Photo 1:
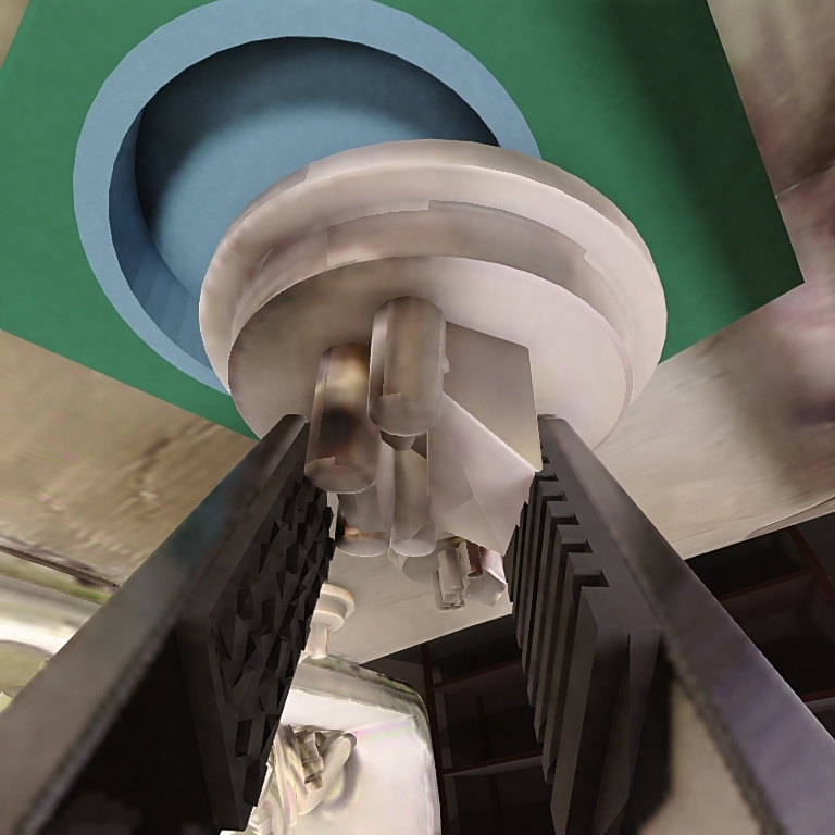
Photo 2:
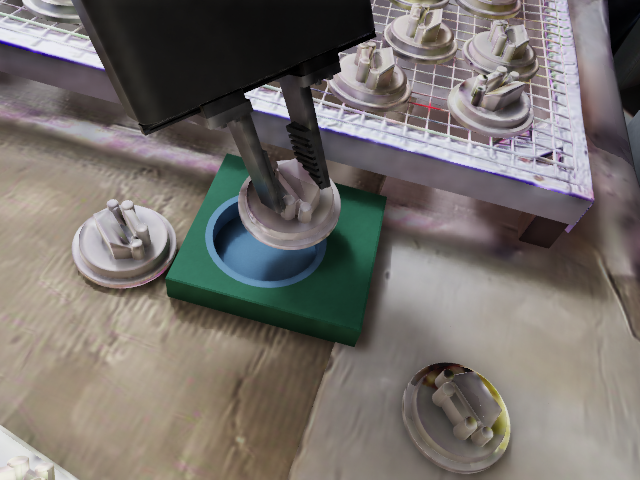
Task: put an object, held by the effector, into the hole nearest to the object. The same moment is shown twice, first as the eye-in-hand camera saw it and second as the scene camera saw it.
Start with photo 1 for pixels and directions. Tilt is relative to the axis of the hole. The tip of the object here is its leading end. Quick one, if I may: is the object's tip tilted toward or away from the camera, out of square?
Toward
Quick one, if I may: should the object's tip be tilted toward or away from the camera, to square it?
Away
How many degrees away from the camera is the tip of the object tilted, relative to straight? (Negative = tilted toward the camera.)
-5°
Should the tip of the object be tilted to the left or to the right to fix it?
The tip should be tilted to the left.
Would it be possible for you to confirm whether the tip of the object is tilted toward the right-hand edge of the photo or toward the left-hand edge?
It is tilted toward the right-hand edge.
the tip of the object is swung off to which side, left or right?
right
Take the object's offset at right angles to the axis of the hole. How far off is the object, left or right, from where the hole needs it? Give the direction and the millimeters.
15.6 mm right
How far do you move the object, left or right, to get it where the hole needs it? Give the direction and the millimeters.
15.6 mm left
